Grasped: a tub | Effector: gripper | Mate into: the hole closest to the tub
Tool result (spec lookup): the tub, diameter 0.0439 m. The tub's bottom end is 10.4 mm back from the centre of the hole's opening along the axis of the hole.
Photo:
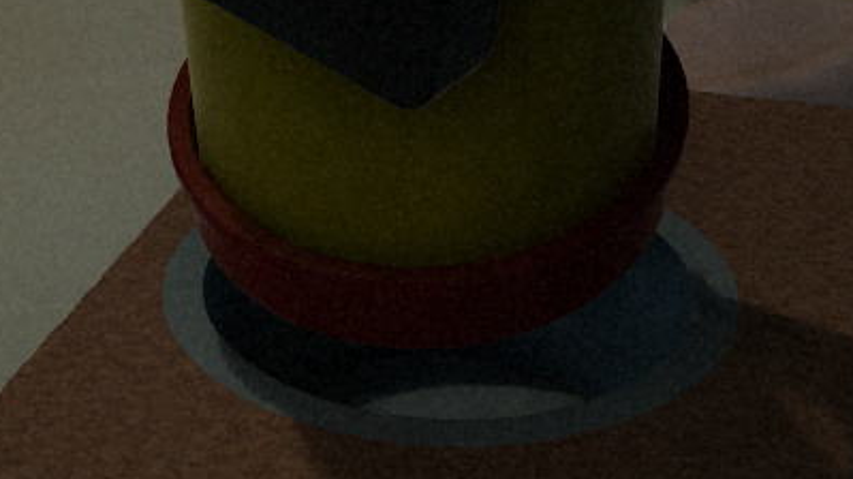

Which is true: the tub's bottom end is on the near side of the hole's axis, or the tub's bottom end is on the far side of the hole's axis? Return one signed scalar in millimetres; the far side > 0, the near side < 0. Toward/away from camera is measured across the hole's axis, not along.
+0.3
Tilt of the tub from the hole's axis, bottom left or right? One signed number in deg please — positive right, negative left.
+2
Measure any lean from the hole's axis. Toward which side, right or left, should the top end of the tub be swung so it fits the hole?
right
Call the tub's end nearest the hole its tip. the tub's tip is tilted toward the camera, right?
no
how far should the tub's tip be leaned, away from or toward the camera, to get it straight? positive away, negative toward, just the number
-17°
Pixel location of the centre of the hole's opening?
(444, 279)
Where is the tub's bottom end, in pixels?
(425, 176)
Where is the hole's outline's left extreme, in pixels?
(204, 272)
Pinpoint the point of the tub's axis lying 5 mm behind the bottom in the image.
(423, 134)
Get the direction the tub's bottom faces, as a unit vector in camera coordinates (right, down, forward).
[0.11, 0.67, 0.73]
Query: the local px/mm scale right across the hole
11.0
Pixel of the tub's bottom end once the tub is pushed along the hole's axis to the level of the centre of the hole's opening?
(423, 276)
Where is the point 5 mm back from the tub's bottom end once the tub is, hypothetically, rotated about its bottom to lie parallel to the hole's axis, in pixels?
(426, 125)
